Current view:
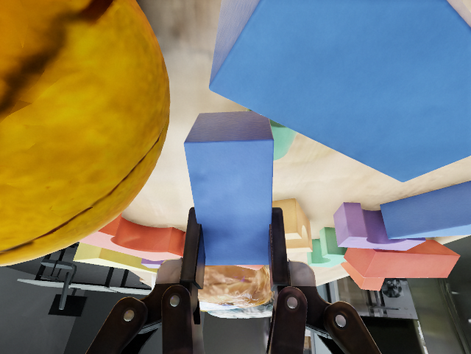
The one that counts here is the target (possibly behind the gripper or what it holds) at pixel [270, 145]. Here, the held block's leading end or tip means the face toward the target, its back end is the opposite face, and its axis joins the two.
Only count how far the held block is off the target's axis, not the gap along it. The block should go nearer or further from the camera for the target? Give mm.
Further, 2.2 mm.

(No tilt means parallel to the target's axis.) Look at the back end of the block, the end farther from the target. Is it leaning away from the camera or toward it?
Toward it

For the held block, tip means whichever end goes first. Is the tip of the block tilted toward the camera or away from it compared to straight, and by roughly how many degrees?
Away from the camera, 27°

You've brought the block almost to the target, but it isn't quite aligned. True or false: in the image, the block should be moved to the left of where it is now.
False

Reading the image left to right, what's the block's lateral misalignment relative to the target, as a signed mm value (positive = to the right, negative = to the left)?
-21.0 mm

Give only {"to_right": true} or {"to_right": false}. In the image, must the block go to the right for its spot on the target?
{"to_right": true}

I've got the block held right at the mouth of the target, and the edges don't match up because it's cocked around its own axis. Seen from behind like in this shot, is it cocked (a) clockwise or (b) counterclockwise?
b

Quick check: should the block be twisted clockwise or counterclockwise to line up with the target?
clockwise

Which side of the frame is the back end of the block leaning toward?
Right
